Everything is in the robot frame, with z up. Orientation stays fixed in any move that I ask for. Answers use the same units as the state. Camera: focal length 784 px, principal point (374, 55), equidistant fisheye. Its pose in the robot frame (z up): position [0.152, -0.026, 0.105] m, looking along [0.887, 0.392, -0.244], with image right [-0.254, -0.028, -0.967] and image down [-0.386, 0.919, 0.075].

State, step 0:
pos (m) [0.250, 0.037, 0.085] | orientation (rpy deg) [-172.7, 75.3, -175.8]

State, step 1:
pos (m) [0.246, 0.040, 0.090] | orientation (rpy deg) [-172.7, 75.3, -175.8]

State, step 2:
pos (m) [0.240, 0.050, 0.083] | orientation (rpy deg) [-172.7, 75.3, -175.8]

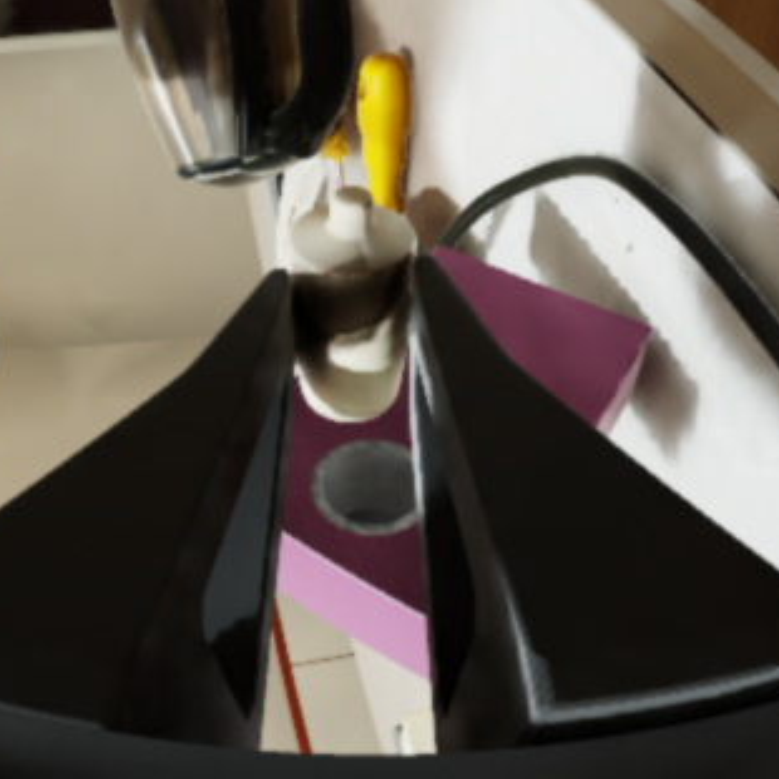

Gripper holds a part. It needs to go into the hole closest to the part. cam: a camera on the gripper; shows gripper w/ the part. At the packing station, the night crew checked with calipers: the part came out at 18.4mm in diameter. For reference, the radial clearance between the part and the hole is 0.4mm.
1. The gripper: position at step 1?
[0.246, 0.040, 0.090]
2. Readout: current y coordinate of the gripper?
0.050
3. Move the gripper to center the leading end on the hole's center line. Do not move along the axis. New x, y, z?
[0.241, 0.050, 0.078]
